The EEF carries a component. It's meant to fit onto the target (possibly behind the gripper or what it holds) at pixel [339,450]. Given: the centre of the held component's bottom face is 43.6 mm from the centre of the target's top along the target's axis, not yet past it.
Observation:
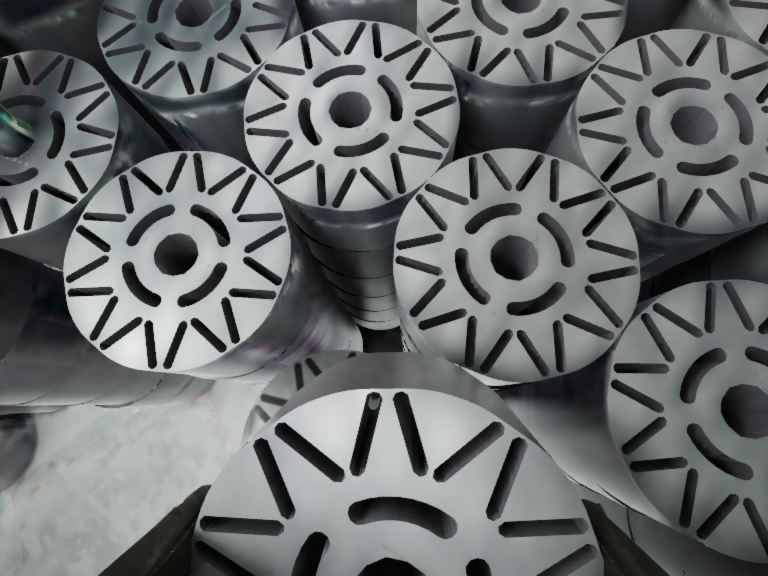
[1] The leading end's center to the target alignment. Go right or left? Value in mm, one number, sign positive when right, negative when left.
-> -22.3
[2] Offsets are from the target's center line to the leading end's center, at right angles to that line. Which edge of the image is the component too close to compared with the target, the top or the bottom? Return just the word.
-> bottom
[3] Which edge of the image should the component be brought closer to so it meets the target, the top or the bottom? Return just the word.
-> top
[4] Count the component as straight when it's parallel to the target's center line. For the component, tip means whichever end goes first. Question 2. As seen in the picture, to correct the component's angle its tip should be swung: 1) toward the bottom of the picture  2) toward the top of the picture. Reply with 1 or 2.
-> 1
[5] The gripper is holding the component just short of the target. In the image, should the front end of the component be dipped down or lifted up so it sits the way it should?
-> down
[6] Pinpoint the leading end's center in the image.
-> [395, 490]
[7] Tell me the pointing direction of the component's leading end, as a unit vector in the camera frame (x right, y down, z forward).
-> [0.05, -0.01, 1.00]
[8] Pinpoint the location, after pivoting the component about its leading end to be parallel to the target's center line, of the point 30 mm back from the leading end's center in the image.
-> [391, 521]
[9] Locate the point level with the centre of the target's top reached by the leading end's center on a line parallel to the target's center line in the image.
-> [399, 465]
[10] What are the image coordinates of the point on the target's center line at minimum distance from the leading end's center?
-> [314, 470]
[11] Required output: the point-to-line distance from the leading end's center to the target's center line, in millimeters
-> 22.8 mm
